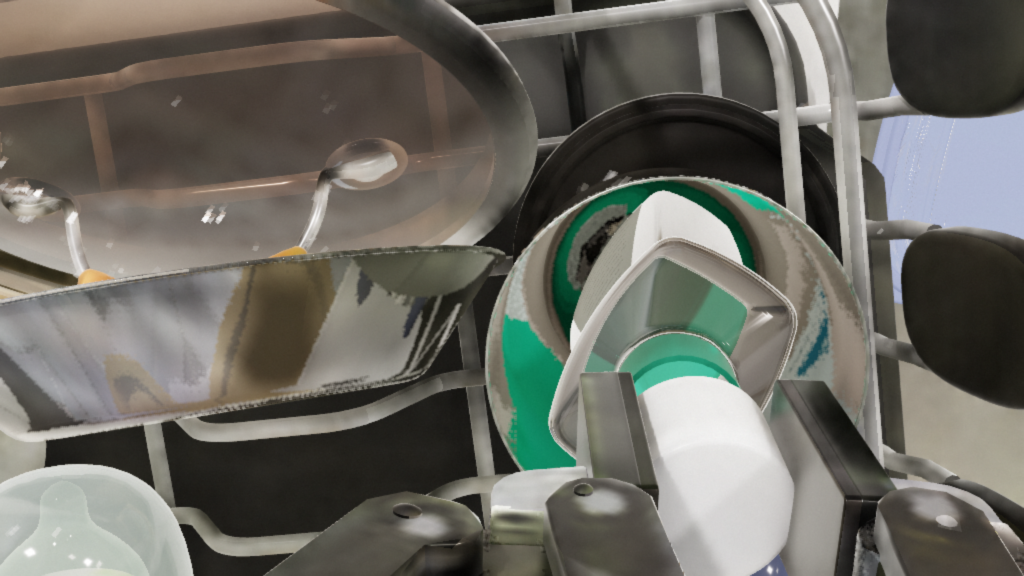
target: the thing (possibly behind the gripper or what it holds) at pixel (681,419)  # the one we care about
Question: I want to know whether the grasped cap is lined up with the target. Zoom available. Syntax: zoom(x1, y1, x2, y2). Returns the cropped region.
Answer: zoom(540, 260, 840, 560)
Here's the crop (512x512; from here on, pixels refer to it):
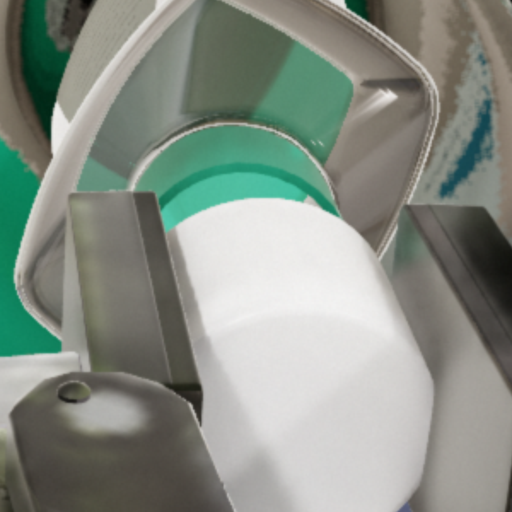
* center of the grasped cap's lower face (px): (255, 319)
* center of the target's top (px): (242, 272)
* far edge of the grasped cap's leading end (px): (276, 432)
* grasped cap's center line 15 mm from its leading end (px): (286, 415)
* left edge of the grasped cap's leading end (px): (121, 348)
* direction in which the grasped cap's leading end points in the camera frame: [-0.02, -0.38, 0.93]
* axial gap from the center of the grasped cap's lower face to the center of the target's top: 9.1 mm
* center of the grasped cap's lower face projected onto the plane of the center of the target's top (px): (248, 288)
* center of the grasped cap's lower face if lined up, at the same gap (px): (248, 302)
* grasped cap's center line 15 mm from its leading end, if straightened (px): (267, 378)
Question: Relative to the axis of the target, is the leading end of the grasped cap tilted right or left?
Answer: left
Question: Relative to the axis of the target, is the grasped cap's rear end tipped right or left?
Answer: right
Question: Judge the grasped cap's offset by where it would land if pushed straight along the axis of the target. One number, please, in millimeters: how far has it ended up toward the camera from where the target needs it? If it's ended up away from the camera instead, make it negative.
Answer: -1.6 mm
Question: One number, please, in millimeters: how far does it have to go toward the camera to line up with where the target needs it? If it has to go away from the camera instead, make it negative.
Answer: +1.6 mm
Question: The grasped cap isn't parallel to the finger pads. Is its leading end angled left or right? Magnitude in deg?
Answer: left, 1 degree
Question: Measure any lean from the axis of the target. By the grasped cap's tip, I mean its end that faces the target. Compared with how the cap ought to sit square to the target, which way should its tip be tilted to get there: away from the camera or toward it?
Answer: Away from the camera
